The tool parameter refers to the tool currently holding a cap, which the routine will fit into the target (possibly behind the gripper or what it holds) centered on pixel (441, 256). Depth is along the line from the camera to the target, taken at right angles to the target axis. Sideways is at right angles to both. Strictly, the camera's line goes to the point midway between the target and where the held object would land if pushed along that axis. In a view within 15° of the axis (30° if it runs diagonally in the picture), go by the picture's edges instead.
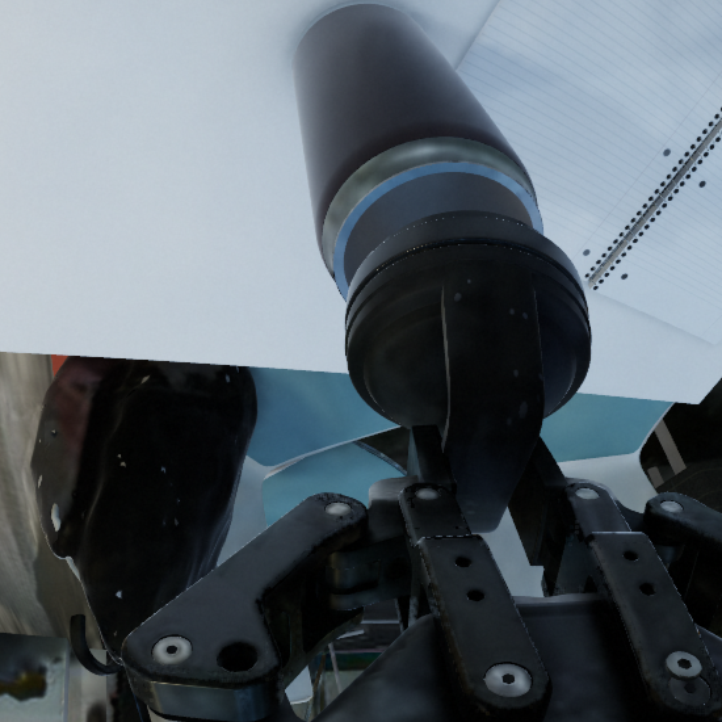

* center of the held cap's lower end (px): [464, 294]
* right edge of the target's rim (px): [533, 222]
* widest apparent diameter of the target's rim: 195 px
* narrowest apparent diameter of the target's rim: 149 px
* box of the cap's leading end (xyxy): [360, 210, 567, 362]
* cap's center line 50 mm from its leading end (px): [472, 417]
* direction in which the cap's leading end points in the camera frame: [0.06, -0.81, 0.58]
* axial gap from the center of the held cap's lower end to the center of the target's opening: 21.9 mm
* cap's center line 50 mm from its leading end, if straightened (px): [508, 410]

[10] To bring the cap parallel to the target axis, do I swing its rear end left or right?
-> right

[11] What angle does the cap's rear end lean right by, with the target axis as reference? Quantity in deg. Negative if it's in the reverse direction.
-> -12
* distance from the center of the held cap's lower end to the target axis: 2.9 mm
